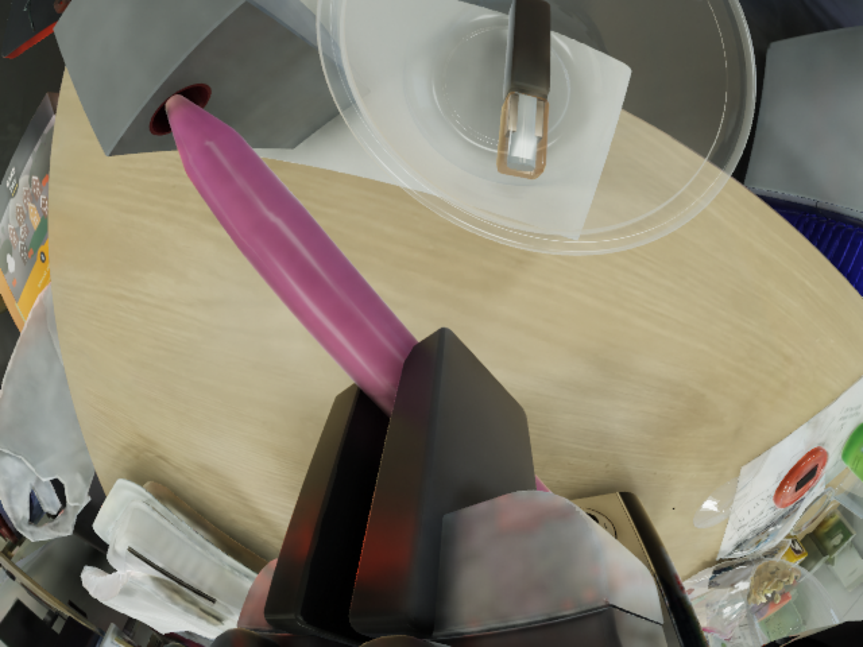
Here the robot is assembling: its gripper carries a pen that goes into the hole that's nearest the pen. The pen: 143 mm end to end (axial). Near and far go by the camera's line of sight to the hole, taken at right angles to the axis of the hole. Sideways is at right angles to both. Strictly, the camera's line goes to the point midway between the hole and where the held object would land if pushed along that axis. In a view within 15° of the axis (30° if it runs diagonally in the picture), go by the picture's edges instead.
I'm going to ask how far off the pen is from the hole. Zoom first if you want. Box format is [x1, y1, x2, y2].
[20, 0, 380, 360]
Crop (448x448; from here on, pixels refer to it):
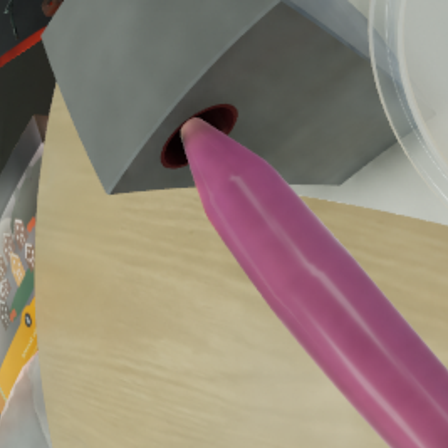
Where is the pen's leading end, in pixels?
(188, 124)
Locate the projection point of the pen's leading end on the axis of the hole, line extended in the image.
(206, 149)
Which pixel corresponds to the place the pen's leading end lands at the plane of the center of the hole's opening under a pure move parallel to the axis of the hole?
(180, 110)
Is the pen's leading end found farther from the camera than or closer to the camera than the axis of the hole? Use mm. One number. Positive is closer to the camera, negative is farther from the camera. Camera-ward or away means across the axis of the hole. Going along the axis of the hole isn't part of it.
+9.4
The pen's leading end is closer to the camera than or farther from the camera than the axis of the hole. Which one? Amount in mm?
closer, 9.4 mm
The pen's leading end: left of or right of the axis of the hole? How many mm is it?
left, 0.4 mm
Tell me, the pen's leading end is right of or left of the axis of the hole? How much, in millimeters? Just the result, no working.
left, 0.4 mm
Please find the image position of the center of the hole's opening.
(199, 137)
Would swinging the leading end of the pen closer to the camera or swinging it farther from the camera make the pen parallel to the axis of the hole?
closer
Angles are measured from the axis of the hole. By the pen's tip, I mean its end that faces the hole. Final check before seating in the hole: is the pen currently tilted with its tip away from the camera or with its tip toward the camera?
It is tilted with its tip 6° away from the camera.
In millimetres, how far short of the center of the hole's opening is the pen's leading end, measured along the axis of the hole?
2.7 mm
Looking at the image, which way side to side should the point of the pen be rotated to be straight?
Right
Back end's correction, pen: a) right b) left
b
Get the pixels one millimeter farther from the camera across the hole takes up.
3.1
